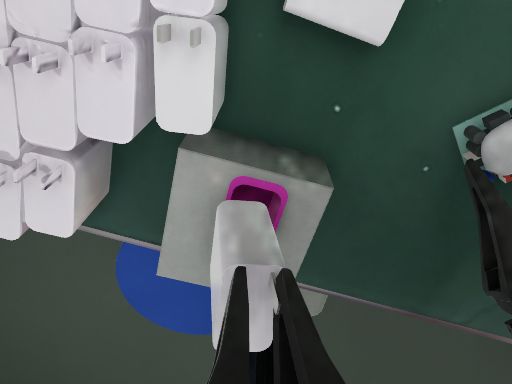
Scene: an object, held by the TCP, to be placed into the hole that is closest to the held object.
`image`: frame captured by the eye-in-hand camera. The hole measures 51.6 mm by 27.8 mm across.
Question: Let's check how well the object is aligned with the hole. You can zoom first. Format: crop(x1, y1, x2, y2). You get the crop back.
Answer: crop(100, 120, 340, 360)
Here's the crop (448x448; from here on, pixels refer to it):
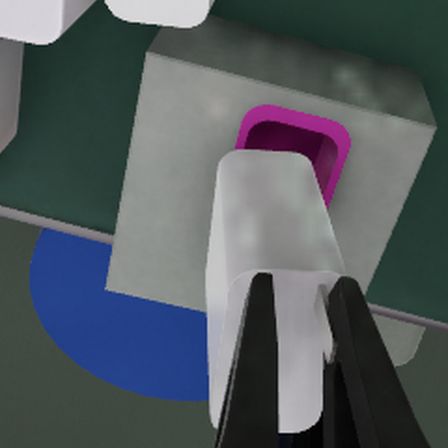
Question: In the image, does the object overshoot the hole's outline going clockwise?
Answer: No.
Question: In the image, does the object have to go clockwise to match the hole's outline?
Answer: Yes.
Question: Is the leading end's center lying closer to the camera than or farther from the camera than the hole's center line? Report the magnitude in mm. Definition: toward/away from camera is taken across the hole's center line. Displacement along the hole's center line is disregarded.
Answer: 1.0 mm farther
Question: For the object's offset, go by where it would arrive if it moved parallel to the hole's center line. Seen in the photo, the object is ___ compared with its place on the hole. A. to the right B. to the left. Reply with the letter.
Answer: B
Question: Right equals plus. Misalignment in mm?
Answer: -4.8 mm
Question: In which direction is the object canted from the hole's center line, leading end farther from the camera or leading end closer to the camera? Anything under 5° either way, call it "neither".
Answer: neither
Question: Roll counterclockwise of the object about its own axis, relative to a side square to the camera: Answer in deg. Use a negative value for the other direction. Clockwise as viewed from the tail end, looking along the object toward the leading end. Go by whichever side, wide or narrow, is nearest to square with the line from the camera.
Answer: -14
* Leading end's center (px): (257, 225)
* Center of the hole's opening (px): (276, 197)
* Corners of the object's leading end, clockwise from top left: (220, 147), (316, 153), (289, 292), (203, 290)
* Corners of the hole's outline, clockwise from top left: (252, 115), (343, 138), (297, 268), (216, 249)
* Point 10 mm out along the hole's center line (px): (274, 216)
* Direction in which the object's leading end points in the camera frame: [-0.14, -0.47, 0.87]
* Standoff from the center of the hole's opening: 14.1 mm
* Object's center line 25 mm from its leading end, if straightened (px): (249, 282)
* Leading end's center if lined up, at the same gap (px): (274, 224)
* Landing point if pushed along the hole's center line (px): (261, 198)
